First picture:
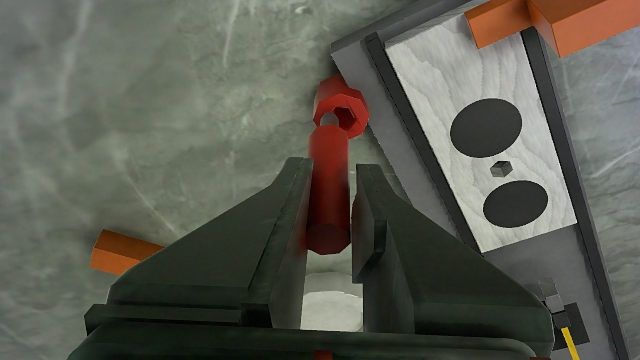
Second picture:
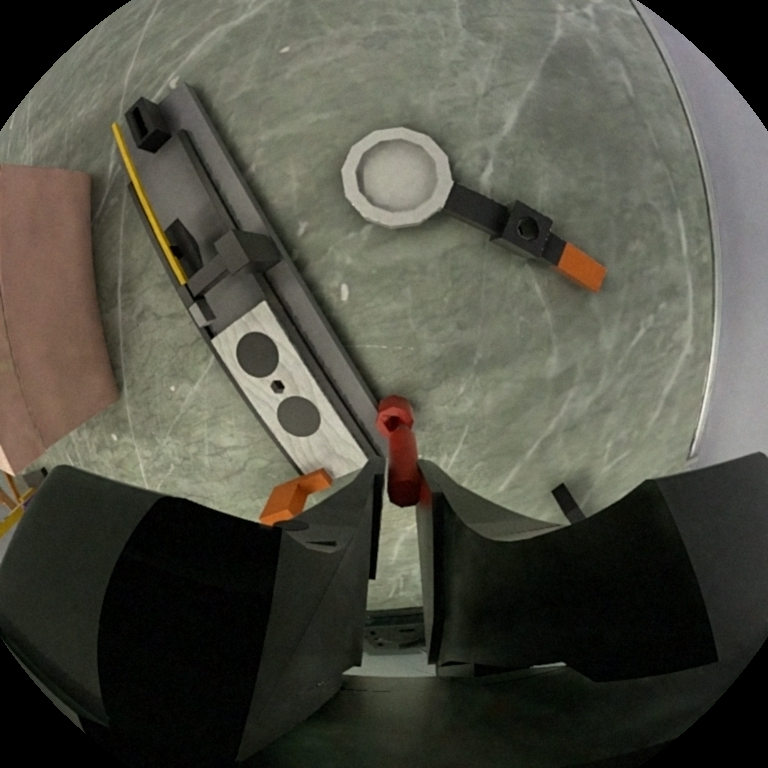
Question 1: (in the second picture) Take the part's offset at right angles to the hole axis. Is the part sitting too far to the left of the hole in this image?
No
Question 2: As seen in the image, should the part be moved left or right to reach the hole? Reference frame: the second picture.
Left
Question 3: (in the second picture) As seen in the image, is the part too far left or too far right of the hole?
Too far right
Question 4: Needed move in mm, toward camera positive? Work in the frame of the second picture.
2 mm
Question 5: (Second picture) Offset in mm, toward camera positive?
-2 mm
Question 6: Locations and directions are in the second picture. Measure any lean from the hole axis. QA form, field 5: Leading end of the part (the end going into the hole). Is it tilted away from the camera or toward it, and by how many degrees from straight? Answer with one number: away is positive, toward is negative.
4°
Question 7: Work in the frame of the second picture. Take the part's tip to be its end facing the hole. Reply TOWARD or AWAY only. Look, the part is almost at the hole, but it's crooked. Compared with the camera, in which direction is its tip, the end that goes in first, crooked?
AWAY
